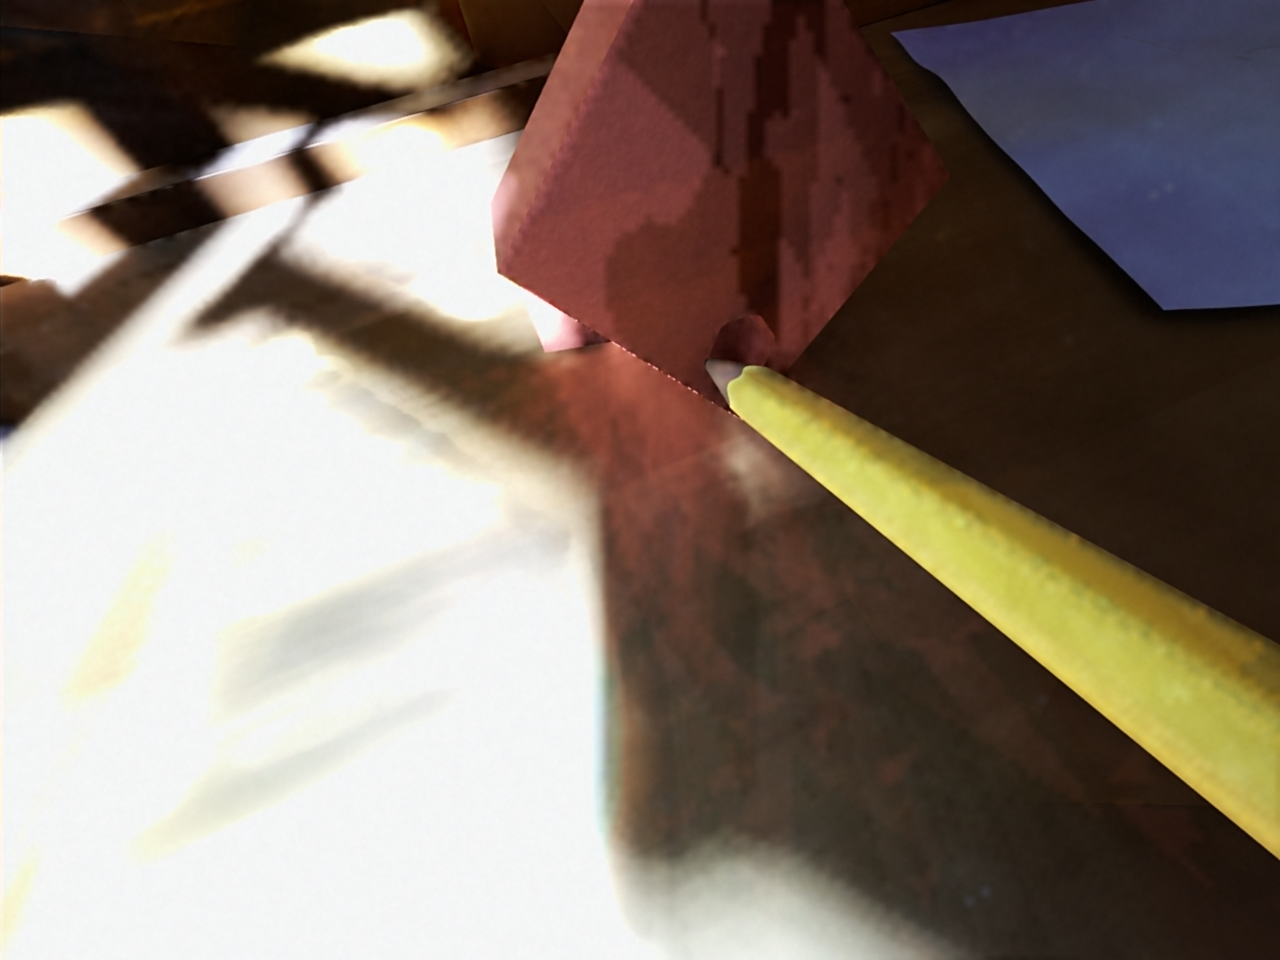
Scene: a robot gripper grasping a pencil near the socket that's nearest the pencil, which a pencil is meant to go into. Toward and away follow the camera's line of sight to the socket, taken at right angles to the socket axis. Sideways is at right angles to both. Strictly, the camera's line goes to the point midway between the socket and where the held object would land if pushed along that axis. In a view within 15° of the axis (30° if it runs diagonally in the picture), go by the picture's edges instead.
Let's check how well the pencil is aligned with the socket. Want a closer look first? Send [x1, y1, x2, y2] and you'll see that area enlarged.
[620, 260, 820, 460]
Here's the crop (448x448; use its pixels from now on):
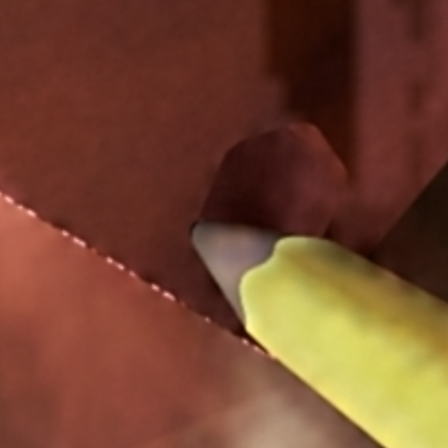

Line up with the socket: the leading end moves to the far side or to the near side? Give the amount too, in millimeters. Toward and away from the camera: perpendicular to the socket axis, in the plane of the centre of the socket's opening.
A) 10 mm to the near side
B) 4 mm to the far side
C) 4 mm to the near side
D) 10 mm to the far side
B

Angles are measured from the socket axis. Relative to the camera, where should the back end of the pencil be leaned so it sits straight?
Away from the camera

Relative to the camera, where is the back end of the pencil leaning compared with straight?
Toward the camera

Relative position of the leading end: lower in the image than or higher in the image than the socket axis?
Lower
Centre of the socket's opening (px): (273, 201)
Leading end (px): (199, 229)
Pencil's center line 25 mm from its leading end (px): (371, 347)
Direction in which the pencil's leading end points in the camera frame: [-0.24, -0.47, 0.85]
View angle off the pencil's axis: 26°
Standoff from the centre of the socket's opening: 1 mm
